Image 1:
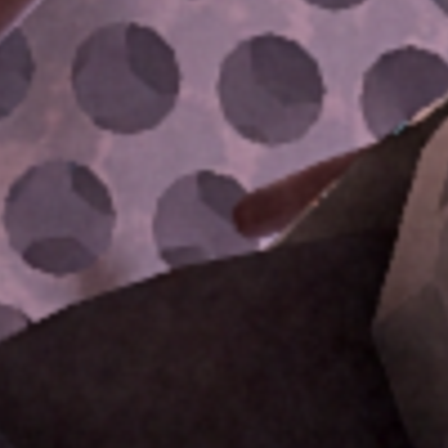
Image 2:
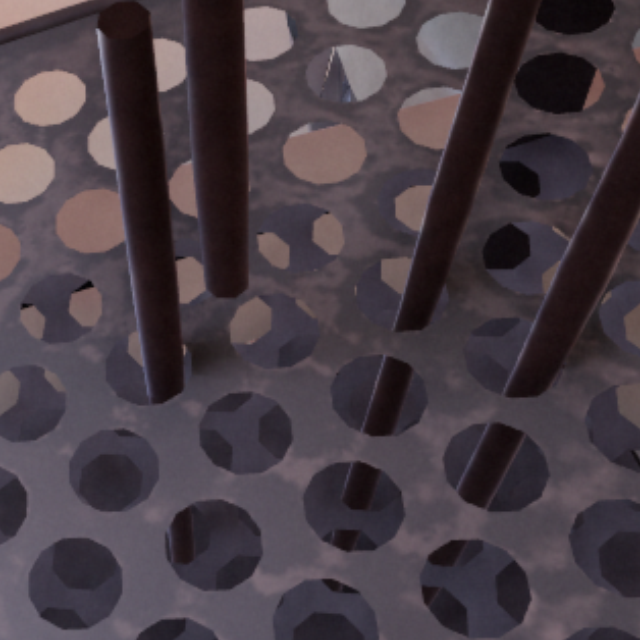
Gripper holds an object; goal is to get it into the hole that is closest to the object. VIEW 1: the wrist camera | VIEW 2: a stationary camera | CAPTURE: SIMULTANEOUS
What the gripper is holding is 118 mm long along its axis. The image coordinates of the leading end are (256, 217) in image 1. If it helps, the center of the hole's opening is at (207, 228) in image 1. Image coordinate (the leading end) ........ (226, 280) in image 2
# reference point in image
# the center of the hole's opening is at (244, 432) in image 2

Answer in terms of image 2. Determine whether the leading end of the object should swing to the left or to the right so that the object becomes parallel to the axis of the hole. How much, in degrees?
0°
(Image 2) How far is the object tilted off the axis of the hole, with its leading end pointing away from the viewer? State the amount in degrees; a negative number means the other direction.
2
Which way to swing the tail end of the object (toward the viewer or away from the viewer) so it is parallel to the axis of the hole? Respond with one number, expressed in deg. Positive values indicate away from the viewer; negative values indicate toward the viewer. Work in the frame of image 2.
2
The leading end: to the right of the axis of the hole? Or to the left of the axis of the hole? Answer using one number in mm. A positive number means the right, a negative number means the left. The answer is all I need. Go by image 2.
-0.9
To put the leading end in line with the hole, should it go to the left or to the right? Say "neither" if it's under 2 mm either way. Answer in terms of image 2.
neither
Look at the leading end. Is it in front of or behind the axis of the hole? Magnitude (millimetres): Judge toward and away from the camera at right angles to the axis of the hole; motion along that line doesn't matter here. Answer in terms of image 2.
2.9 mm behind
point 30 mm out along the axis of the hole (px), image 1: (348, 172)
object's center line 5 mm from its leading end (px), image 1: (282, 207)
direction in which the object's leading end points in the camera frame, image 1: [-0.31, 0.27, 0.91]
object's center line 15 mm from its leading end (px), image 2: (221, 148)
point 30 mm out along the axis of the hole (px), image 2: (238, 220)
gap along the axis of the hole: 19.1 mm
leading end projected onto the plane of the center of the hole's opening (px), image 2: (232, 403)
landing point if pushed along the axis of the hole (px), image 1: (172, 250)
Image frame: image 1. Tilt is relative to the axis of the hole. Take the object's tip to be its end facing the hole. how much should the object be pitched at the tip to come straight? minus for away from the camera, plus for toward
-2°
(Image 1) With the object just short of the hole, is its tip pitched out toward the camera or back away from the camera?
Out toward the camera
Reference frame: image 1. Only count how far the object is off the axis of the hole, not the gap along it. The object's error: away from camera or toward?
Toward the camera.
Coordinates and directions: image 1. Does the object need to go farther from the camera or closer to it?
Farther from the camera, by 3.0 mm.
